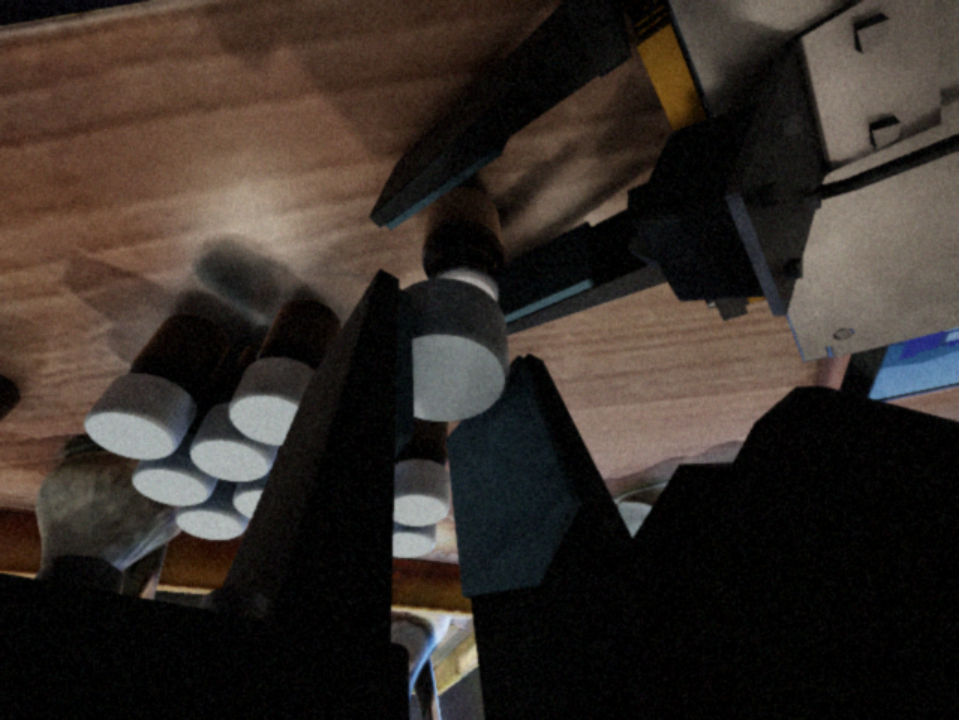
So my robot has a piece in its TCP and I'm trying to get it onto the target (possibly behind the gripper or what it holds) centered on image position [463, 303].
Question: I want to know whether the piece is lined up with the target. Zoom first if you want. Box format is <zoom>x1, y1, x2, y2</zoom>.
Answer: <zoom>330, 190, 590, 450</zoom>
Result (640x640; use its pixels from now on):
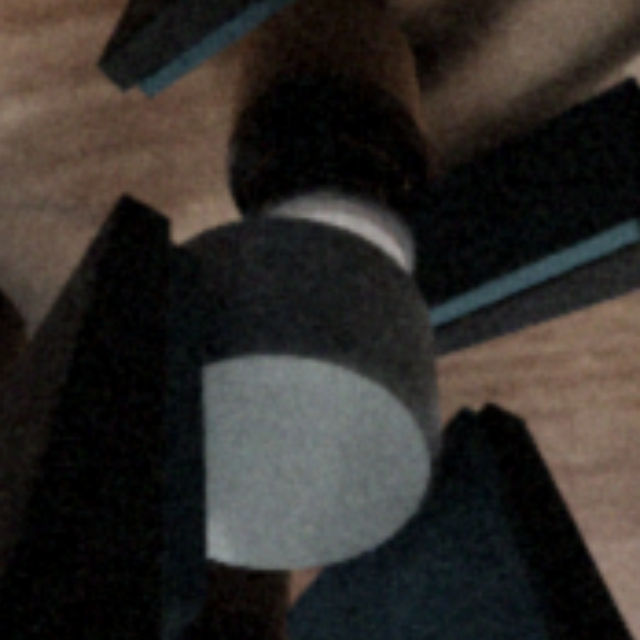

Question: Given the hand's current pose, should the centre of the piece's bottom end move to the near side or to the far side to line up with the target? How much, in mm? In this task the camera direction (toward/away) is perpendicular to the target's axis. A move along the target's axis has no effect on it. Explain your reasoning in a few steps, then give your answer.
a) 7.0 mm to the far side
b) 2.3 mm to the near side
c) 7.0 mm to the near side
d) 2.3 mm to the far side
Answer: Leading end at (282, 343), target at (328, 279)
Gap along the axis ≈ 19.7 mm
Pushed straight on, it lands at (286, 223)
Its miss has a component of 55.8 px to the near side
Scale that way ≈ 7.97 px/mm
Offset = 55.8 / 7.97 = 7.0 mm
Answer: a

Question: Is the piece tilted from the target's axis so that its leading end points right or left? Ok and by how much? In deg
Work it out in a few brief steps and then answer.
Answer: Leading end at (282, 343)
10 mm back along its center line: (279, 420)
If it were straight, that would be at (280, 419)
The difference has a component of 0.9 px left
At about 11.98 px/mm, that's 0.9 / 11.98 = 0.1 mm
Its tail end leans asin(0.1 / 10) = 1° that way, so its leading end points right
Answer: 1° right
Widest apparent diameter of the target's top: 157 px
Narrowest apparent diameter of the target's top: 129 px
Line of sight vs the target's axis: 36°
